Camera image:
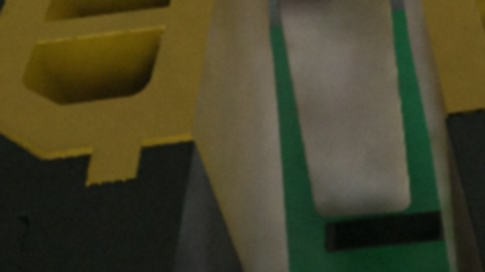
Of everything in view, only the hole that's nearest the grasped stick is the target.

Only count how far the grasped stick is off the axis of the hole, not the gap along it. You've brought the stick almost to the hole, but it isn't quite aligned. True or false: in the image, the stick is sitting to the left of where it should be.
True

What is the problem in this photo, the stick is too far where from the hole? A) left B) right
A
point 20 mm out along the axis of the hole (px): [363, 141]
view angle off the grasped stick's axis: 38°
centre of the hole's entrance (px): [386, 231]
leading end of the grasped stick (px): [363, 207]
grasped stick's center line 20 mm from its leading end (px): [350, 116]
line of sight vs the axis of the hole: 38°

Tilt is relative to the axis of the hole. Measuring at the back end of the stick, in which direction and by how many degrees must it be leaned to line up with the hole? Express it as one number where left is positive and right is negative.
+4°

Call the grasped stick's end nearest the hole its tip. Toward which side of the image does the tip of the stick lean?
Left

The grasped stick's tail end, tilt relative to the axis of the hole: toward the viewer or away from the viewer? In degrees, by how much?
1° toward

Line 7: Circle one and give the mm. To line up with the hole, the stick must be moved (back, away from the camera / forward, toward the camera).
Forward, toward the camera, 2.4 mm

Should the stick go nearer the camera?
Yes
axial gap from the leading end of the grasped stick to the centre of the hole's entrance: 3.6 mm
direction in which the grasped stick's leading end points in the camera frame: [0.13, 0.73, 0.67]
